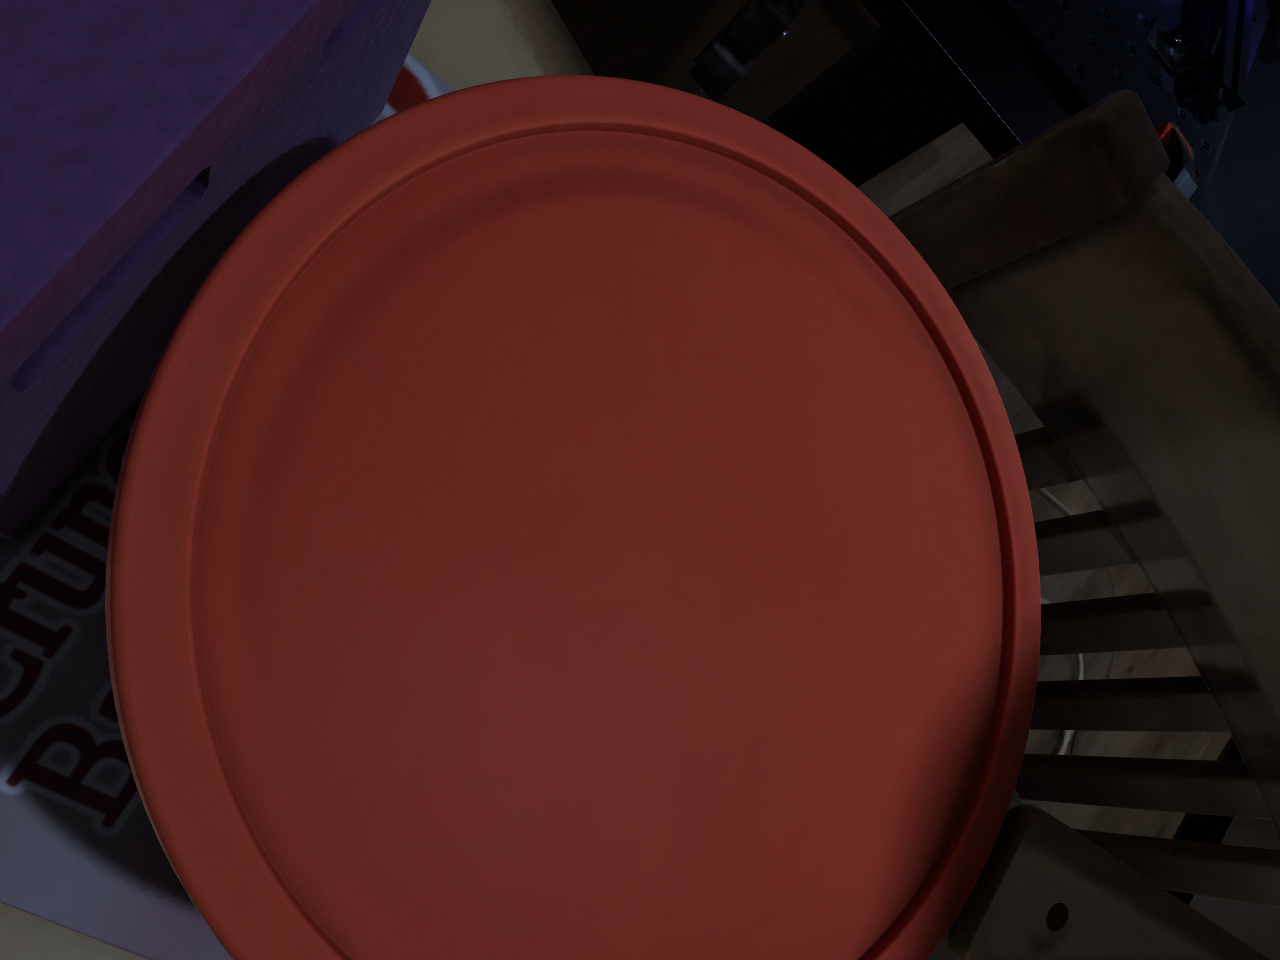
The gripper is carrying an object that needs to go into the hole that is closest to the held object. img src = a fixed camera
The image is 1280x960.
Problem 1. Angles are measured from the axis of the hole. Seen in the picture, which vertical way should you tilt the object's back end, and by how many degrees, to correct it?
Down, 4°
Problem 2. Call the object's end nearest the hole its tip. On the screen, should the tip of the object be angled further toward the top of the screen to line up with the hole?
Yes
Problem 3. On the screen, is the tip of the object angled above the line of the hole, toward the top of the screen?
No
